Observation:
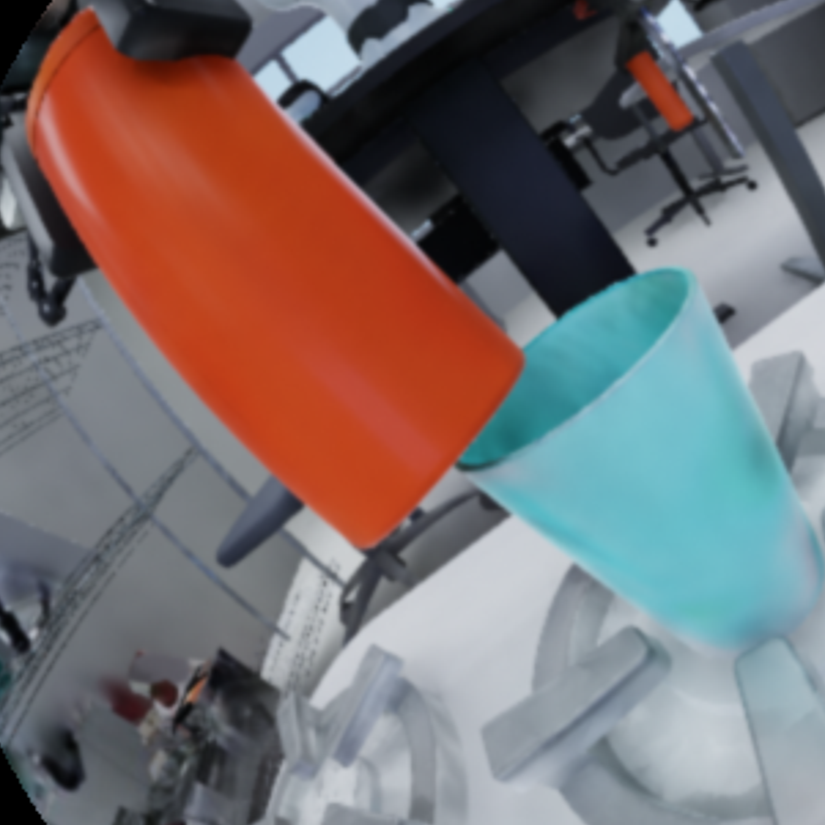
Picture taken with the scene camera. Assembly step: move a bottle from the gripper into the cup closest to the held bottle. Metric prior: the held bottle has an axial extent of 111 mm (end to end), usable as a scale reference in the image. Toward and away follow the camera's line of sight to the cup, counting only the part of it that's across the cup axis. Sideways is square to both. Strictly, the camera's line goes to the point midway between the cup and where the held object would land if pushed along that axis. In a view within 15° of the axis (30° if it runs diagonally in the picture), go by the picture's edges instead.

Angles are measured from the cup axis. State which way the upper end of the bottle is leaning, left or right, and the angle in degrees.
Left, 5 degrees

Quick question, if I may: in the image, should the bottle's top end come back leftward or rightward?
It should come back 5° rightward.
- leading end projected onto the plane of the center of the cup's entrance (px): (461, 470)
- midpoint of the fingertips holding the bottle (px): (142, 158)
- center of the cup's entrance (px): (562, 356)

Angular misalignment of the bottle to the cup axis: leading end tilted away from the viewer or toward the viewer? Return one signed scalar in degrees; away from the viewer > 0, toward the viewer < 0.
-8
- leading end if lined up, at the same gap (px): (547, 337)
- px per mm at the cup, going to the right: 6.2

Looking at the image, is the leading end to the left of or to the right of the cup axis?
left

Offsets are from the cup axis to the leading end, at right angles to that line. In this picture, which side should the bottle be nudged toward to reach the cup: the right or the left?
It should be nudged toward the right.

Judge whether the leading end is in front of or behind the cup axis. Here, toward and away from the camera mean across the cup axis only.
in front

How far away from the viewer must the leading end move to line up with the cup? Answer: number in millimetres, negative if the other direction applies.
8
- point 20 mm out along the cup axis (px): (485, 257)
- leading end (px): (442, 451)
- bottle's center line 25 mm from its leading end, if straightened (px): (321, 316)
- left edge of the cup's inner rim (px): (454, 454)
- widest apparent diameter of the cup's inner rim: 289 px
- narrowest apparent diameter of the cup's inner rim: 86 px
